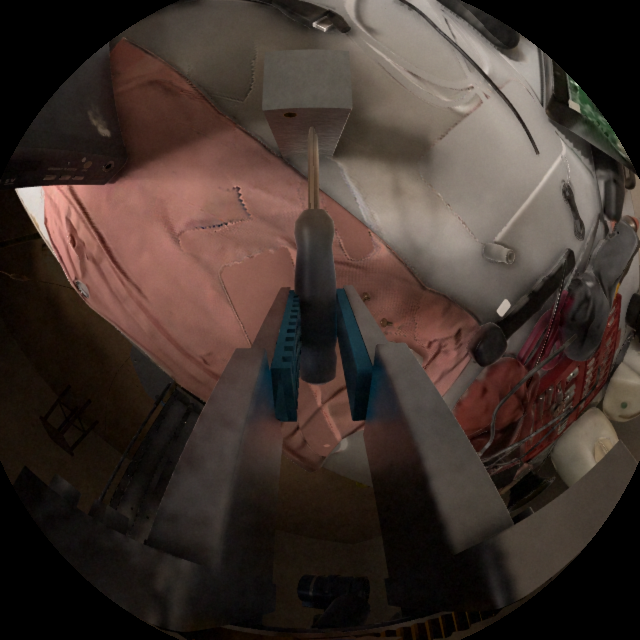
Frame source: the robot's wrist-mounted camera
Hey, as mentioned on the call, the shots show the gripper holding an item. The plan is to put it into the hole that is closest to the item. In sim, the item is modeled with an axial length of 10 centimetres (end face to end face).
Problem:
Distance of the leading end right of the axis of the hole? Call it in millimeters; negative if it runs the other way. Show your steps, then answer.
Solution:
Leading end at (312, 126), hole at (290, 115)
Gap along the axis ≈ 2.2 mm
Pushed straight in, it lands at (312, 122)
Its miss has a component of 22.1 px right
Scale that way ≈ 2.72 px/mm
Offset = 22.1 / 2.72 = 8.1 mm
So: 8.1
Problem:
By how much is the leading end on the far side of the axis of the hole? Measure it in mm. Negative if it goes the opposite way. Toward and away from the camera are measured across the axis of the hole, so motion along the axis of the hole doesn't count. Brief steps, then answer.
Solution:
Leading end at (312, 126), hole at (290, 115)
Gap along the axis ≈ 2.2 mm
Pushed straight in, it lands at (312, 122)
Its miss has a component of 7.6 px away from the camera
Scale that way ≈ 0.99 px/mm
Offset = 7.6 / 0.99 = 7.7 mm
So: 7.7
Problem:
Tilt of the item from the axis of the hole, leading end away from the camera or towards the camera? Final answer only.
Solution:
away
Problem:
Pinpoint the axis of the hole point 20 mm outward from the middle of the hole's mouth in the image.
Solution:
(290, 164)
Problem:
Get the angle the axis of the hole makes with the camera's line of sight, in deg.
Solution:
65
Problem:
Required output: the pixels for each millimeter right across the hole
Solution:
2.8
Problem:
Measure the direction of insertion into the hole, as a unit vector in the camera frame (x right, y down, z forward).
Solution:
[-0.02, -0.92, -0.40]
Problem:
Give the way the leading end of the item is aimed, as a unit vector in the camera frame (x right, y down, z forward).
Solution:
[-0.03, -0.97, -0.22]
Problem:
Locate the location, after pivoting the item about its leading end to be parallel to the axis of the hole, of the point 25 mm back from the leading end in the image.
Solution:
(313, 185)
